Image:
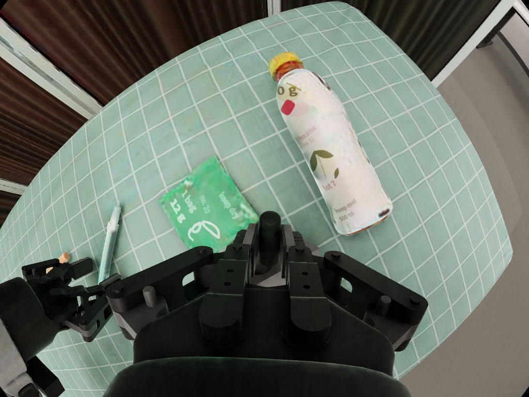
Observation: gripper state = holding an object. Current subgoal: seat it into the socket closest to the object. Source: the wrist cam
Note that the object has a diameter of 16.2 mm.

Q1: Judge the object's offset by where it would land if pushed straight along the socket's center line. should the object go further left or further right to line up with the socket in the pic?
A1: further left
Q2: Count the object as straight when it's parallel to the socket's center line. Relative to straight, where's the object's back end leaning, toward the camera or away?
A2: It's leaning toward the camera.
